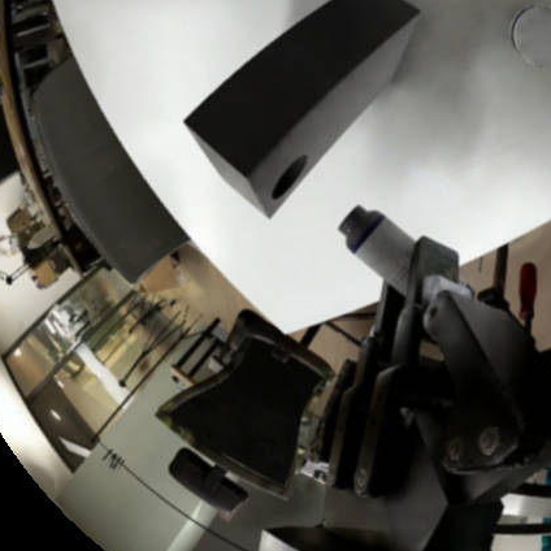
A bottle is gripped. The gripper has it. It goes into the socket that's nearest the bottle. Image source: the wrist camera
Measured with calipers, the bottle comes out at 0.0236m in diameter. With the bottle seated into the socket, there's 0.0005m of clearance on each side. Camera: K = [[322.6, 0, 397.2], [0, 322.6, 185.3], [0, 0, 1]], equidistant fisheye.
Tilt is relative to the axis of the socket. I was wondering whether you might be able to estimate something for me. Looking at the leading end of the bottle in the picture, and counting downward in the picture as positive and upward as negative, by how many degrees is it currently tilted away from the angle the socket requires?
-4°
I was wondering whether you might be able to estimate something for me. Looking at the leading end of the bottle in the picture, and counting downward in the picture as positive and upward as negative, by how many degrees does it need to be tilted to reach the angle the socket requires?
+4°
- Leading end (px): (348, 217)
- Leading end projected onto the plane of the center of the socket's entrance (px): (298, 178)
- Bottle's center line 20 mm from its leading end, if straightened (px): (382, 242)
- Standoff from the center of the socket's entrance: 31 mm
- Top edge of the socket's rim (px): (307, 155)
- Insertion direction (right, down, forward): [-0.80, -0.60, -0.02]
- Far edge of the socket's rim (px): (295, 181)
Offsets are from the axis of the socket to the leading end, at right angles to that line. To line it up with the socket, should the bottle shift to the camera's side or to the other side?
the camera's side
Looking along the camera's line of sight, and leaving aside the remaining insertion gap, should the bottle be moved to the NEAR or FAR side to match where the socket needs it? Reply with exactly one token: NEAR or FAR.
NEAR
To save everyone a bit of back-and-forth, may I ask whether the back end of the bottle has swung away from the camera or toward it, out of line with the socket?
Toward
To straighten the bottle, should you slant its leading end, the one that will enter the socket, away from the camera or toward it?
toward
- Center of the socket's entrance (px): (290, 177)
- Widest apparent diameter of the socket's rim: 55 px
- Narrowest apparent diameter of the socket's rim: 14 px
